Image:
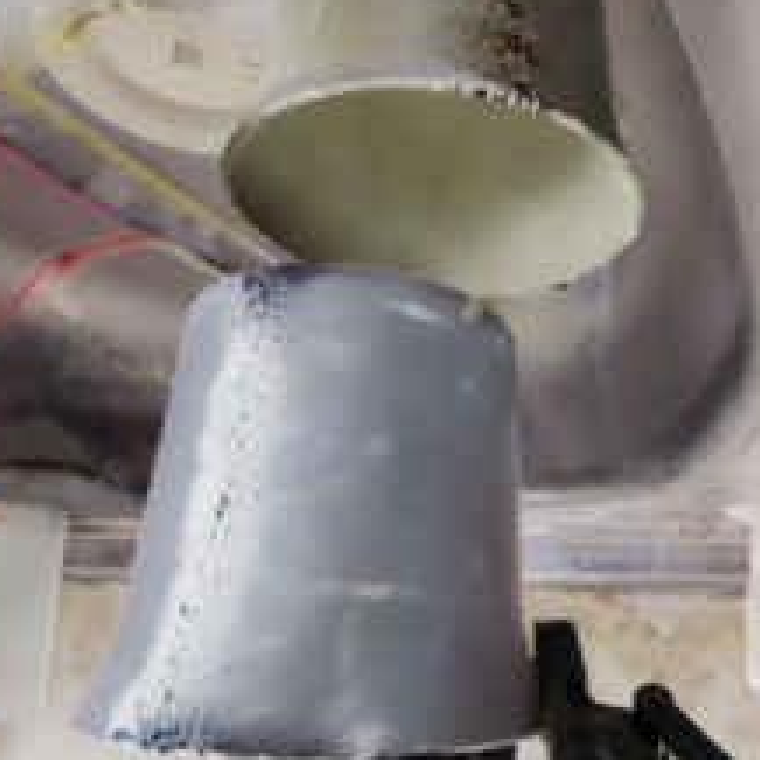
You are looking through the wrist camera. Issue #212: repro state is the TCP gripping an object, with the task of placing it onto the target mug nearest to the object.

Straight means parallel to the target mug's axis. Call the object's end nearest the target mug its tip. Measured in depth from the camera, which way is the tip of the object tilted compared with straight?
Toward the camera

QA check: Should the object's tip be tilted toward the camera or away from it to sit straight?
The tip should be tilted 1.9° away from the camera.

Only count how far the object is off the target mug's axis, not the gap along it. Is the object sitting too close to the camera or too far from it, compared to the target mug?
Too far

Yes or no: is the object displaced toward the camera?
No

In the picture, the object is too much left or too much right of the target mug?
Too much left

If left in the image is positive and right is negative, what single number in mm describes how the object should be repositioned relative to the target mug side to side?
-15.0 mm

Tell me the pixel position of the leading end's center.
(360, 313)

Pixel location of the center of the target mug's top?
(436, 216)

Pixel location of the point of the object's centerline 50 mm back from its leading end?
(342, 541)

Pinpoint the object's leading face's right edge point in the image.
(498, 326)

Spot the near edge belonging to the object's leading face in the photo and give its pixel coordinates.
(357, 256)

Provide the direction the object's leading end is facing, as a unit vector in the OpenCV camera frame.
[0.03, -0.98, 0.21]

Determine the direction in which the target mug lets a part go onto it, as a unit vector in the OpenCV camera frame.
[0.03, -0.97, 0.24]

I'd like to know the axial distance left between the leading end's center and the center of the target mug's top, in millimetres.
19.6 mm

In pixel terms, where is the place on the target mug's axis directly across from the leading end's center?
(431, 300)

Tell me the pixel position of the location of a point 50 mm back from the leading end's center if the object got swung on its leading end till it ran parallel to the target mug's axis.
(341, 541)

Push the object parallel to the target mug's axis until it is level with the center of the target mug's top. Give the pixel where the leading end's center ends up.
(366, 233)
